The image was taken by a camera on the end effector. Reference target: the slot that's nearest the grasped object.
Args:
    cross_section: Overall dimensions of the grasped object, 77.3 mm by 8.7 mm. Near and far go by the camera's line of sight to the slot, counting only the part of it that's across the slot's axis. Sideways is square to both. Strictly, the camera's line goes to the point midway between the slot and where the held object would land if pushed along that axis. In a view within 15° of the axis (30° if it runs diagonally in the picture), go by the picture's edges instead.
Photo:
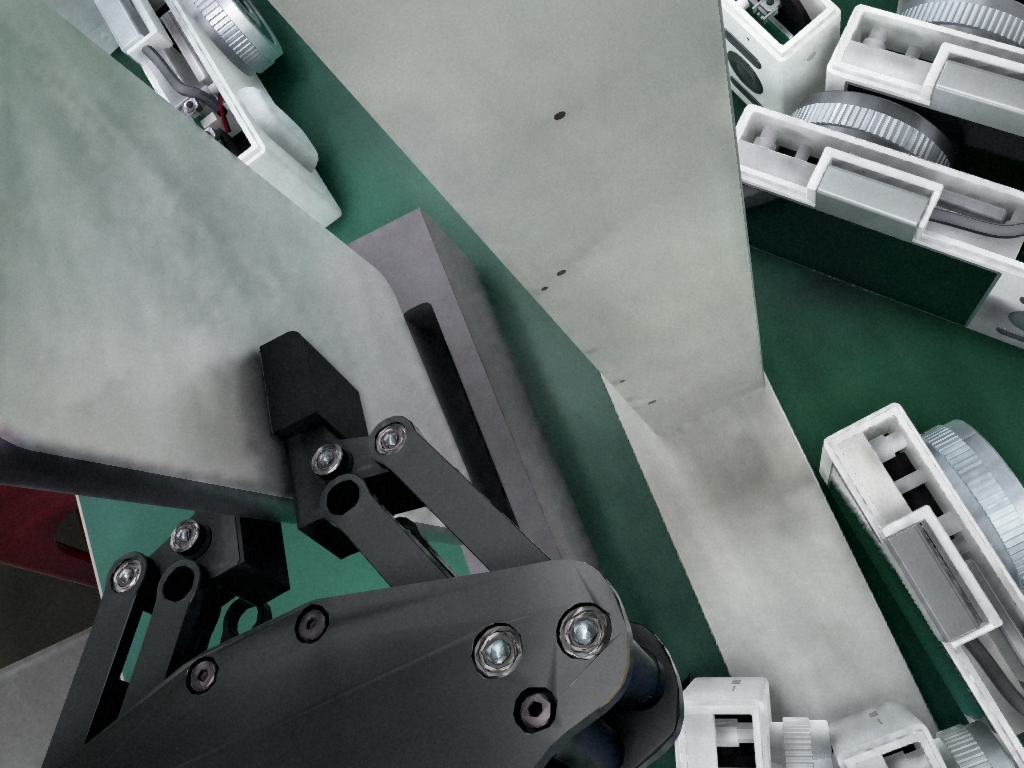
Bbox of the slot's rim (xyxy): [401, 299, 527, 562]
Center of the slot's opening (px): (461, 425)

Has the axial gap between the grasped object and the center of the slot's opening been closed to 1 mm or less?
No

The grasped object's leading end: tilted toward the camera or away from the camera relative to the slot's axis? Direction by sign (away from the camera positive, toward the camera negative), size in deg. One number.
1

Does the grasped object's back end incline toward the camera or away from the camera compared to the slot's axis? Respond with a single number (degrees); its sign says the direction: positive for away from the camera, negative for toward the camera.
-1
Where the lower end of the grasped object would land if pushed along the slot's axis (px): (451, 420)
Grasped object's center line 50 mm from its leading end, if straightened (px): (344, 365)
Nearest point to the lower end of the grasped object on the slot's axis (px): (435, 412)
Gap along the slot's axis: 21.4 mm
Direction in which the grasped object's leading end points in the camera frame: [0.25, 0.20, 0.95]

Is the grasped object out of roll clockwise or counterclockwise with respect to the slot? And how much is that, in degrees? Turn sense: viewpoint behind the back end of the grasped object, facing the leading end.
Counterclockwise, 1°

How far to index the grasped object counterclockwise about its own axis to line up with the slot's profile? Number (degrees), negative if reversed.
-1
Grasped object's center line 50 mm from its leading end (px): (345, 366)

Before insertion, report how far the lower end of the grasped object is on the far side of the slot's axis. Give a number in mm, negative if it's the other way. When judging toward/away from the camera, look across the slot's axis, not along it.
3.5

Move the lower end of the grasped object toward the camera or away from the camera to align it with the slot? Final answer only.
Toward
